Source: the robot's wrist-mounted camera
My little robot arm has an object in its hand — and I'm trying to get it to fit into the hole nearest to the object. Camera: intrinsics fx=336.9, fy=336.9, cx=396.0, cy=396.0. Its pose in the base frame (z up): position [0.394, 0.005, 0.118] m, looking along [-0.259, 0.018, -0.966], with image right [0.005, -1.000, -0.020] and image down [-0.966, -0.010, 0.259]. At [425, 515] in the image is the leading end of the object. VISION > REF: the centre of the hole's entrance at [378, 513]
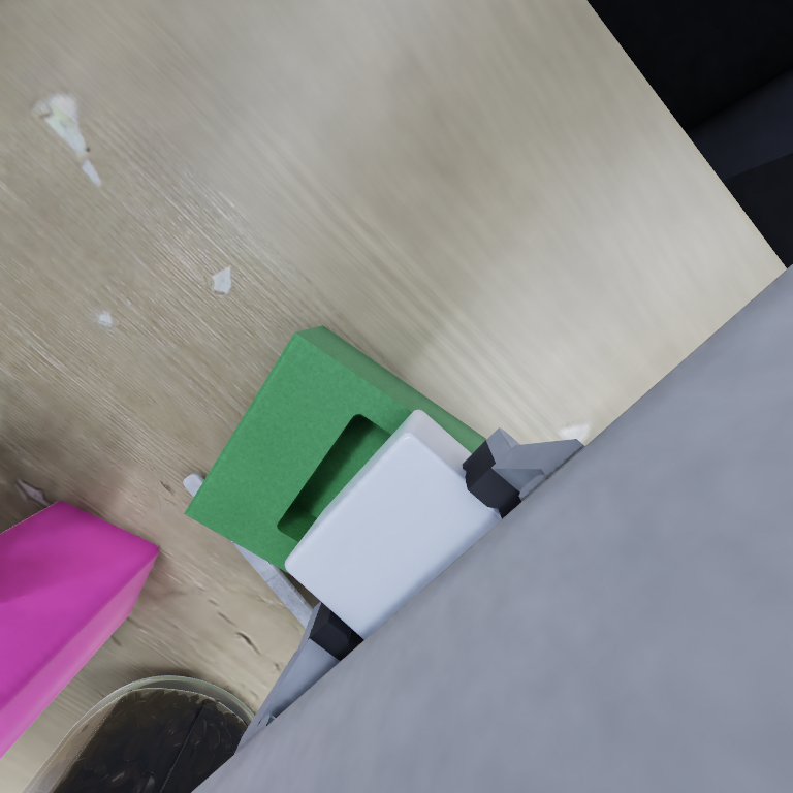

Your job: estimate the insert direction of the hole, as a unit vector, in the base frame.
[0.00, 0.00, -1.00]
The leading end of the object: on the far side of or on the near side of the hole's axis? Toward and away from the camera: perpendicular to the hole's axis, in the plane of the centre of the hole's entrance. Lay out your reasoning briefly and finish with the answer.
Leading end at [425, 515], hole at [378, 513]
Gap along the axis ≈ 6.2 mm
Pushed straight in, it lands at [424, 505]
Its miss has a component of 8.5 px to the near side
Scale that way ≈ 2.37 px/mm
Offset = 8.5 / 2.37 = 3.6 mm
Answer: Near side
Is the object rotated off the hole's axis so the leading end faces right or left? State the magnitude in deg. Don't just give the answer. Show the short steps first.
Leading end at [425, 515]
20 mm back along its center line: [420, 550]
If it were straight, that would be at [429, 556]
The difference has a component of 9.7 px left
At about 3.41 px/mm, that's 9.7 / 3.41 = 2.8 mm
Its back end leans asin(2.8 / 20) = 8° that way, so its leading end points right
Answer: 8° right
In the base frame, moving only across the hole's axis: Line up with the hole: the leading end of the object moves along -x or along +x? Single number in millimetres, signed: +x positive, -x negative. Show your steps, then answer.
Move right ≈ -16.9 mm, along [0.00, -1.00, 0.00]
Move to the far side ≈ 3.6 mm, along [-1.00, 0.00, 0.00]
x: -16.9 × 0.0 + 3.6 × -1.0 = -3.6 mm
Answer: -3.6
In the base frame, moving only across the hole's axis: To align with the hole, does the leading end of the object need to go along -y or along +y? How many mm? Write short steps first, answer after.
Move right ≈ -16.9 mm, along [0.00, -1.00, 0.00]
Move to the far side ≈ 3.6 mm, along [-1.00, 0.00, 0.00]
y: -16.9 × -1.0 + 3.6 × 0.0 = 16.9 mm
Answer: 16.9 mm +y
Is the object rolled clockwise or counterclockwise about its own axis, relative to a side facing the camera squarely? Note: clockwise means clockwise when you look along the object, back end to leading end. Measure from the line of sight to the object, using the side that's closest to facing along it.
Clockwise
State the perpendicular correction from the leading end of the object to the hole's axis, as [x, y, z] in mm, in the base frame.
[-3.6, 16.9, 0.0]
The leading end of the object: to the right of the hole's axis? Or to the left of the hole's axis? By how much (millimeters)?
16.9 mm right
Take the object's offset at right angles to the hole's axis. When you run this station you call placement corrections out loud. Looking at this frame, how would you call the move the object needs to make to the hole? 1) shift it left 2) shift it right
1
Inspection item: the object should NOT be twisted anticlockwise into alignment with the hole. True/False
False
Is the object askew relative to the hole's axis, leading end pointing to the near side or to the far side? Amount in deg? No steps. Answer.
5° to the far side
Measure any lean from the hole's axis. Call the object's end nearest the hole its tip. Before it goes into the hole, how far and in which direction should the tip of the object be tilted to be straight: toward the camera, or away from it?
5° toward the camera
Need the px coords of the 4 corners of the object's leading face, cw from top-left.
[418, 406], [543, 517], [431, 613], [319, 514]
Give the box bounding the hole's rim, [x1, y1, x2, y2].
[274, 411, 486, 599]
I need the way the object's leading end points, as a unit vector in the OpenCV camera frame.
[0.16, -0.17, 0.97]
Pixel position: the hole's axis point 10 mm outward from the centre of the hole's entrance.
[376, 530]
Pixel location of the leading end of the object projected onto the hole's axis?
[377, 523]
